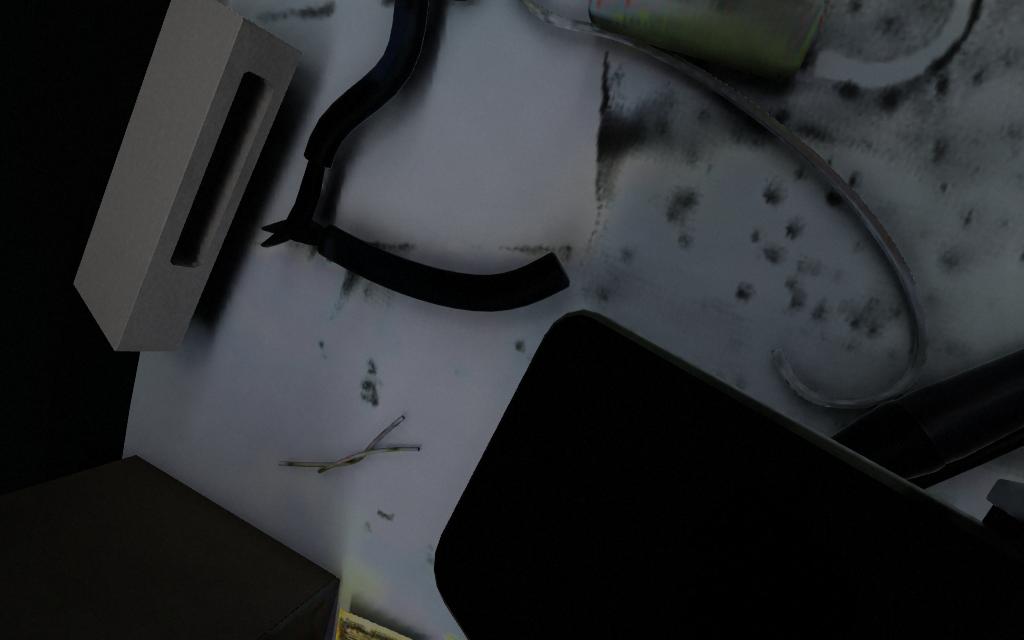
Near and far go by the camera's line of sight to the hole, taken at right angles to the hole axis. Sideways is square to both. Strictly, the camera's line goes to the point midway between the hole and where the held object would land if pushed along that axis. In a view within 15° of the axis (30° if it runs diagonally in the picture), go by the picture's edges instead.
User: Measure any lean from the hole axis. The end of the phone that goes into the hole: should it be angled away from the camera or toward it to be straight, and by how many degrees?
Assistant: Toward the camera, 17°

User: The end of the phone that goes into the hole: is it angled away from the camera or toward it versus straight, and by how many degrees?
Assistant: Away from the camera, 17°

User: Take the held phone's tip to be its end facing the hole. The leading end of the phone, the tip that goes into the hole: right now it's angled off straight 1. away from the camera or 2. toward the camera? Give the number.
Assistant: 1

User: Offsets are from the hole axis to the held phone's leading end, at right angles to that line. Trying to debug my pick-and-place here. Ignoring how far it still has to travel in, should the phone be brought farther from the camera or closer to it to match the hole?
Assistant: Closer

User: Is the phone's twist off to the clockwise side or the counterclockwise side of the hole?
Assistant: clockwise

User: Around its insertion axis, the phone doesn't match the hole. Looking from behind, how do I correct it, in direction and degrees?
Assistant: Counter-clockwise by 3°
